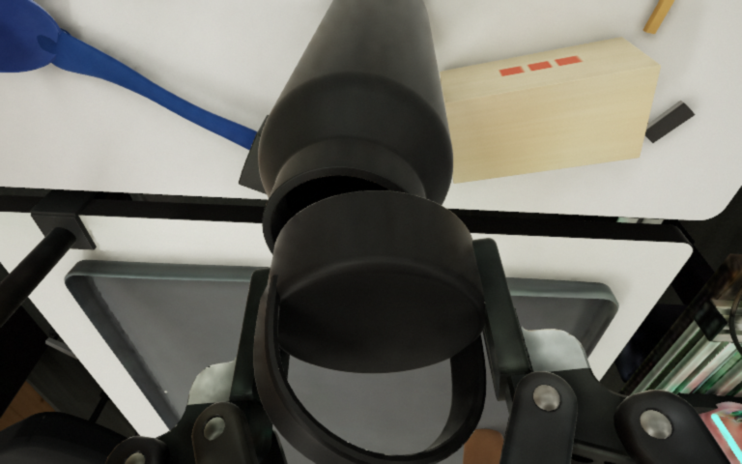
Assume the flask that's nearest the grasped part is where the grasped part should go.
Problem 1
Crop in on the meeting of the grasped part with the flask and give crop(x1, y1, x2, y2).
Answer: crop(120, 64, 520, 464)
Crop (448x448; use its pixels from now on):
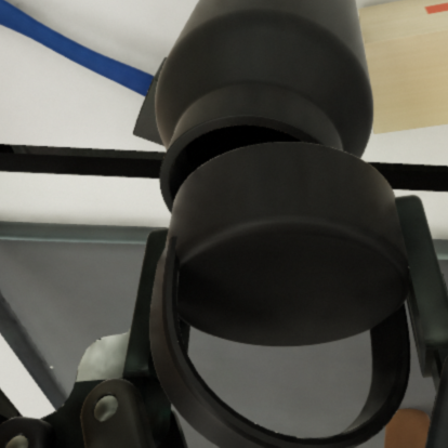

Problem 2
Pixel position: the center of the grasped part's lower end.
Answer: (285, 220)

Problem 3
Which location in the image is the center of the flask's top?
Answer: (251, 195)

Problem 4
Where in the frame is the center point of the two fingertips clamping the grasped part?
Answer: (286, 219)

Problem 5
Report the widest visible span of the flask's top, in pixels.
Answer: 187 px

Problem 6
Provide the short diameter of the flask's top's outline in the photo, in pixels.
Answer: 137 px

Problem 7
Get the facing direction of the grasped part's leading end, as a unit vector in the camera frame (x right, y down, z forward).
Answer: [-0.01, -0.76, 0.66]

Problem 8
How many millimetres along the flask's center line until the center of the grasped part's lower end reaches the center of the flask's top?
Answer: 7 mm

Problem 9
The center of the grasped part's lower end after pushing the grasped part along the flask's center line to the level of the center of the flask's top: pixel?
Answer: (286, 203)

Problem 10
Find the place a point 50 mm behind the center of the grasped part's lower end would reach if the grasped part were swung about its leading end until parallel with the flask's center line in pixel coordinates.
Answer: (272, 405)

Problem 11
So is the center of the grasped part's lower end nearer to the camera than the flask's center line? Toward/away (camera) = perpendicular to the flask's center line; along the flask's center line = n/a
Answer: no

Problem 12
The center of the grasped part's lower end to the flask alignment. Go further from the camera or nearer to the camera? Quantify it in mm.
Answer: nearer, 2 mm

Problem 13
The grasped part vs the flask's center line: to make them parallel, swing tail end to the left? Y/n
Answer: yes

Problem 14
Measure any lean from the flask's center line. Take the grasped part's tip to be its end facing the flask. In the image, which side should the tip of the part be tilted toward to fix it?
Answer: Right

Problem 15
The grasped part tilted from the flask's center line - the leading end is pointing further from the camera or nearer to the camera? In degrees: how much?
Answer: nearer, 7.7 deg

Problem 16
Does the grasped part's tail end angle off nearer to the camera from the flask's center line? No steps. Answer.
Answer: no
